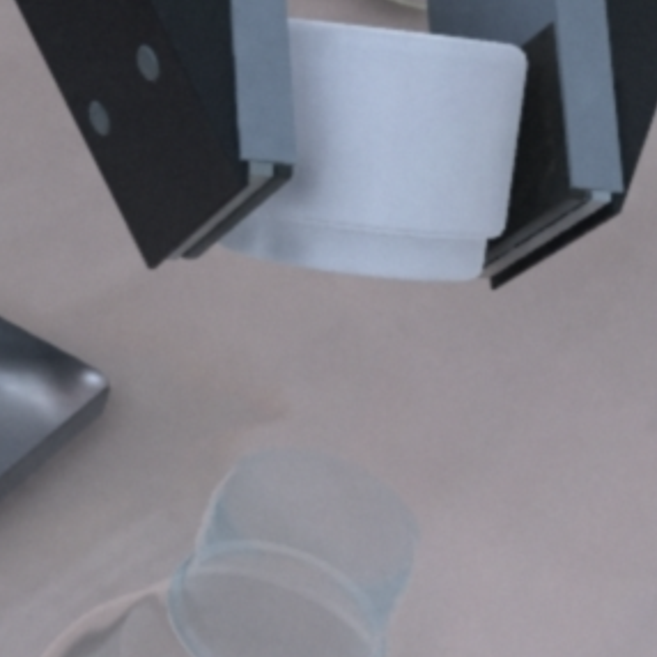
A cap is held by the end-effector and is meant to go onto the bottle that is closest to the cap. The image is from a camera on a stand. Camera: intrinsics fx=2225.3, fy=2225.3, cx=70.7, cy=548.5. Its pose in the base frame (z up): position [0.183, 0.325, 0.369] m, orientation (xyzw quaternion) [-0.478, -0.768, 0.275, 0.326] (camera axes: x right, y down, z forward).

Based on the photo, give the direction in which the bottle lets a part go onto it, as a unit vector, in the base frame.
[0.00, 0.00, -1.00]

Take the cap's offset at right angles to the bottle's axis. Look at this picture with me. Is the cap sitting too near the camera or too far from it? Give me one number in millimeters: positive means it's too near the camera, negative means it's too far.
+6.3 mm

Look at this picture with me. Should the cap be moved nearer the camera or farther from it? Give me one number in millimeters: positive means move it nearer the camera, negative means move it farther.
-6.3 mm

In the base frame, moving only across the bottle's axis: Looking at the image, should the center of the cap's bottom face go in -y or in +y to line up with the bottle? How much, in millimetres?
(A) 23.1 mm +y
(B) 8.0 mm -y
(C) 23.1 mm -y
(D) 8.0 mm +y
D

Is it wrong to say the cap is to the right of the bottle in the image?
Yes

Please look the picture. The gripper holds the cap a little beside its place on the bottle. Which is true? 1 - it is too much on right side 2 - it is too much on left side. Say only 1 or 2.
2

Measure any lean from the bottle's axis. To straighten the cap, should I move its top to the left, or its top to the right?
Top to the right

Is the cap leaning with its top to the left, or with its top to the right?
Top to the left

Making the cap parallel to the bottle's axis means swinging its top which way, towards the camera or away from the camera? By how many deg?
Towards, 23.4°

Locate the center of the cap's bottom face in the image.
(348, 258)

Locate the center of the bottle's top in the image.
(316, 526)

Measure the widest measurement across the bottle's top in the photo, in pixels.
218 px

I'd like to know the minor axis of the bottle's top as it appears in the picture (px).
130 px

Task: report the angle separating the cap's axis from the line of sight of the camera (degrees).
83.6°

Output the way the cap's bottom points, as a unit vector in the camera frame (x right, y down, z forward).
[-0.11, 0.96, 0.25]

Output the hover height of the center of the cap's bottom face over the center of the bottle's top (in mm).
40.3 mm

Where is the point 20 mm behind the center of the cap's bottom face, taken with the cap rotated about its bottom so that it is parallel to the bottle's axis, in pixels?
(409, 101)

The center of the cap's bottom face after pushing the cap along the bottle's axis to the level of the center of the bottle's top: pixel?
(242, 530)
